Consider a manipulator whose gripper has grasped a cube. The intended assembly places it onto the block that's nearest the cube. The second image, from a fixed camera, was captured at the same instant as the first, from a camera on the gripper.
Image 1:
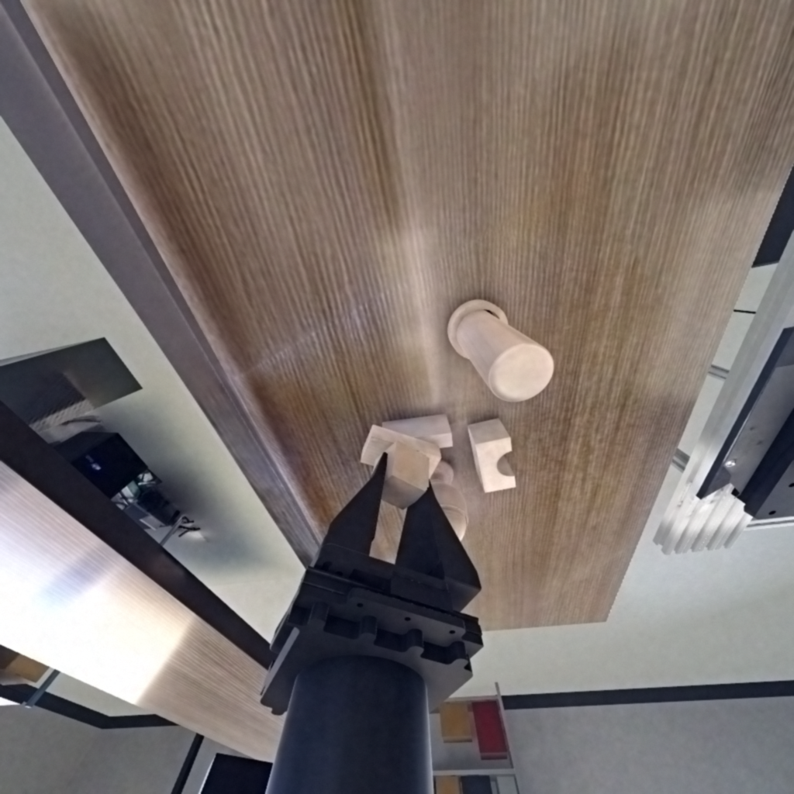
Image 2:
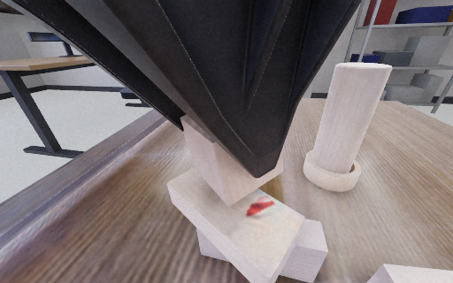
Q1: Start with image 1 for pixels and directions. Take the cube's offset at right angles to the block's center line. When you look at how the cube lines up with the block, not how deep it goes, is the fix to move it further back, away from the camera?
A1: Yes

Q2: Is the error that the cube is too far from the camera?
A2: No

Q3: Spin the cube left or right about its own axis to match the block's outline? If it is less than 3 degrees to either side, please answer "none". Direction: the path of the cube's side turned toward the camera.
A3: left

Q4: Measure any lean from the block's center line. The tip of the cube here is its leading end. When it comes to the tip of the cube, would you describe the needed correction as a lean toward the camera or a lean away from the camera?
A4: Away

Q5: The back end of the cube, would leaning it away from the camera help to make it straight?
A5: No

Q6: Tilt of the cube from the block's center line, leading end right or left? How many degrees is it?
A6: right, 7 degrees

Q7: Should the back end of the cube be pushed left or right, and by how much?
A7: Right, 7°
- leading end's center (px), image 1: (401, 458)
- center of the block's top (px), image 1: (401, 460)
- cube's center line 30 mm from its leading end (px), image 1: (396, 492)
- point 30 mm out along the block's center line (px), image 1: (401, 489)
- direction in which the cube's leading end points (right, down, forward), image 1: [0.13, -0.57, 0.81]
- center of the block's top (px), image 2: (228, 197)
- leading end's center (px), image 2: (236, 170)
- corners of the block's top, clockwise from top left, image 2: (165, 182), (209, 158), (308, 217), (268, 279)
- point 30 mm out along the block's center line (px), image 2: (227, 140)
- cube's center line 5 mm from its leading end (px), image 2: (235, 162)
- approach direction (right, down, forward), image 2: [0.02, 0.87, 0.50]
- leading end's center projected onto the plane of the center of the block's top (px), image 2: (236, 184)
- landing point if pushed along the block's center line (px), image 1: (401, 451)

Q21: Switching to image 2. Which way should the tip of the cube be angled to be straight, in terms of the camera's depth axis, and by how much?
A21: Toward the camera, 3°

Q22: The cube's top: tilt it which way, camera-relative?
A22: Away from the camera.

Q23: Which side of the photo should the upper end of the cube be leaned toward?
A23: The right.

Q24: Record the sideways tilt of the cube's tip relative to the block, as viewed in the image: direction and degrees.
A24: Right, 9°
